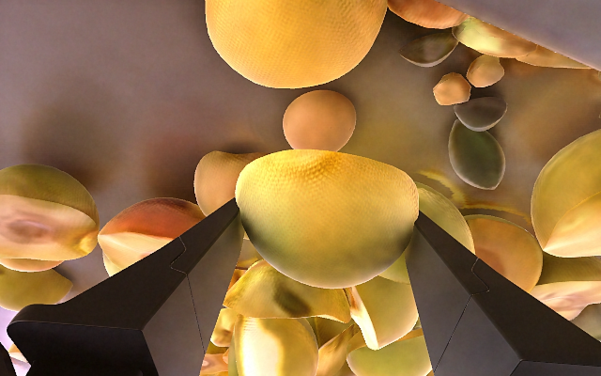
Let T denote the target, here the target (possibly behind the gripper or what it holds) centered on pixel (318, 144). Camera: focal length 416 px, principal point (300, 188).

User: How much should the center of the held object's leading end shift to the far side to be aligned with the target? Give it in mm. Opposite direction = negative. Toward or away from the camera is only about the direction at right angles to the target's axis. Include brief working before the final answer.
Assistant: Leading end at (324, 198), target at (318, 144)
Gap along the axis ≈ 28.4 mm
Pushed straight on, it lands at (326, 140)
Its miss has a component of 4.5 px to the near side
Scale that way ≈ 1.73 px/mm
Offset = 4.5 / 1.73 = 2.6 mm
So: +2.6
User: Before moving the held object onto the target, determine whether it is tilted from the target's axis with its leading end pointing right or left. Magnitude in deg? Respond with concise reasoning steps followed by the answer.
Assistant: Leading end at (324, 198)
30 mm back along its center line: (321, 277)
If it were straight, that would be at (323, 275)
The difference has a component of 1.0 px left
At about 3.16 px/mm, that's 1.0 / 3.16 = 0.3 mm
Its rear end leans asin(0.3 / 30) = 1° that way, so its leading end points right
So: 1 degree right
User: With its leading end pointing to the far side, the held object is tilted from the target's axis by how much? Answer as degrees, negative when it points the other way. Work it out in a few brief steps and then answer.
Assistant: If it were straight, the held object would be seen about 54° from end-on
It's seen about 58° from end-on
Its rear end leans 58 - 54 = 4° to the far side, so its leading end points to the near side
So: -4
